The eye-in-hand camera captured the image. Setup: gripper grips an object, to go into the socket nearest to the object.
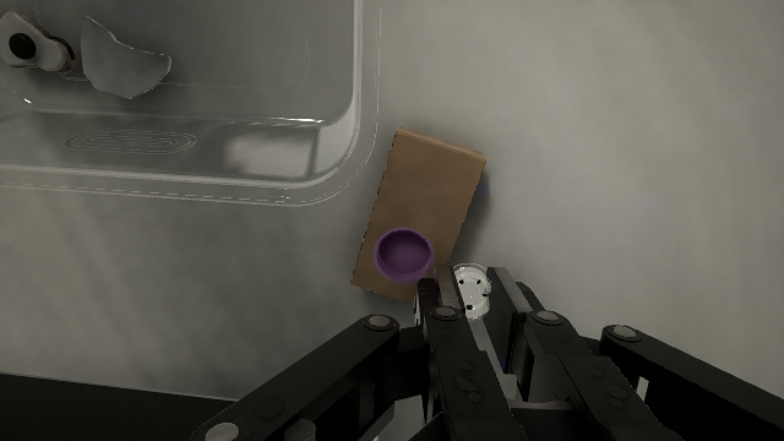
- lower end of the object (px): (468, 286)
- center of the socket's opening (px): (403, 256)
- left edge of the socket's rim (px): (376, 255)
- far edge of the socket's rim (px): (404, 281)
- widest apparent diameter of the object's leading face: 51 px
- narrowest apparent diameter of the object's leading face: 47 px
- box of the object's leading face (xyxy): [442, 262, 493, 309]
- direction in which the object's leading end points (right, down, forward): [0.09, -0.19, 0.98]
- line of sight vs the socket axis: 22 deg
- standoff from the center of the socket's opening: 1.8 mm
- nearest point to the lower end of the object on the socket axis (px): (403, 257)
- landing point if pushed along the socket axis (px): (467, 284)
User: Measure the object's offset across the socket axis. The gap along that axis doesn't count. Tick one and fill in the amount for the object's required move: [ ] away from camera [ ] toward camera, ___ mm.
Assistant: Toward camera, 11.8 mm
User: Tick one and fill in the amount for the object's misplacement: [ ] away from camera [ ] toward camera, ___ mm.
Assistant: Away from camera, 11.8 mm
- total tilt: 7 deg
